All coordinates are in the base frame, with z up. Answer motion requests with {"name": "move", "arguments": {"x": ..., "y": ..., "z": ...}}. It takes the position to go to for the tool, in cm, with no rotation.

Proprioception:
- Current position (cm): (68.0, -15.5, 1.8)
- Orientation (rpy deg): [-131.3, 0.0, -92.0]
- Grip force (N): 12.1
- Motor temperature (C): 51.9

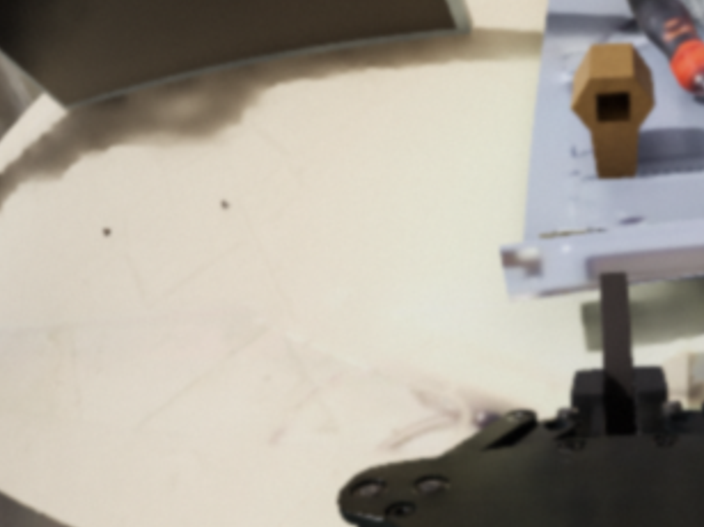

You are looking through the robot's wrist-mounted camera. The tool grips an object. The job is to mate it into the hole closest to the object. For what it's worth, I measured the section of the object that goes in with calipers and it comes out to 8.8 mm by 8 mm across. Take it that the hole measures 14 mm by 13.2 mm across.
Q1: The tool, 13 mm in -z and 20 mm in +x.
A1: {"name": "move", "arguments": {"x": 70.0, "y": -15.5, "z": 0.5}}
